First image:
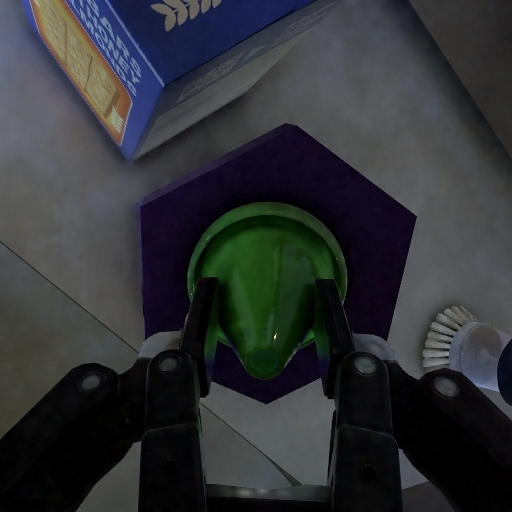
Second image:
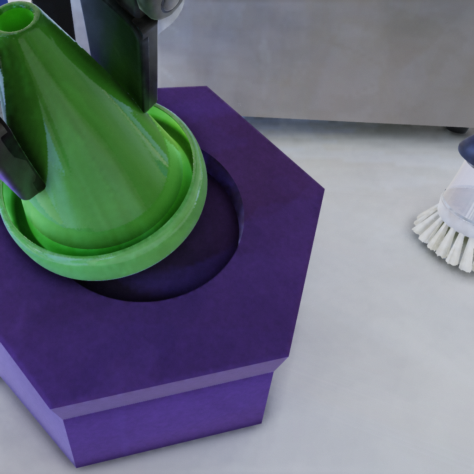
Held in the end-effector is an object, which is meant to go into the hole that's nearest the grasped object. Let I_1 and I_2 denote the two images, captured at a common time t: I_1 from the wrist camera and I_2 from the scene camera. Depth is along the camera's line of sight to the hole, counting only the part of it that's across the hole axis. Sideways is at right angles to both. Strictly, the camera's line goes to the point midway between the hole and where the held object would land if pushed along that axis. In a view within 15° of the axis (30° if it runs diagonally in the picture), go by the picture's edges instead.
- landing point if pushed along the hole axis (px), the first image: [263, 269]
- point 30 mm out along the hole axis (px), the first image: [294, 318]
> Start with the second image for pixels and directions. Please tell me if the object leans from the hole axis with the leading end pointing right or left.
right
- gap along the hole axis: 9.5 mm
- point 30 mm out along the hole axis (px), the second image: [145, 157]
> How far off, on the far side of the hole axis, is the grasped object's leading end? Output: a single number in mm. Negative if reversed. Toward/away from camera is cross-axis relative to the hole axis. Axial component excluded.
+2.7
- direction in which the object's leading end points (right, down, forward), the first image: [0.04, -0.30, 0.95]
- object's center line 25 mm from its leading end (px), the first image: [266, 300]
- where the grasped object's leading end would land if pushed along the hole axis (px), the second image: [112, 204]
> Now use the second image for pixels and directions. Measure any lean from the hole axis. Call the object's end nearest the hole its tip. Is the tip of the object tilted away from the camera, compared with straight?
Yes
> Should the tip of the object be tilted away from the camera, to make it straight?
No
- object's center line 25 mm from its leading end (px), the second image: [87, 147]
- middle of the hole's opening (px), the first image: [279, 286]
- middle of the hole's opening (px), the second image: [146, 208]
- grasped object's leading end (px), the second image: [110, 189]
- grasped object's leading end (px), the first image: [267, 277]
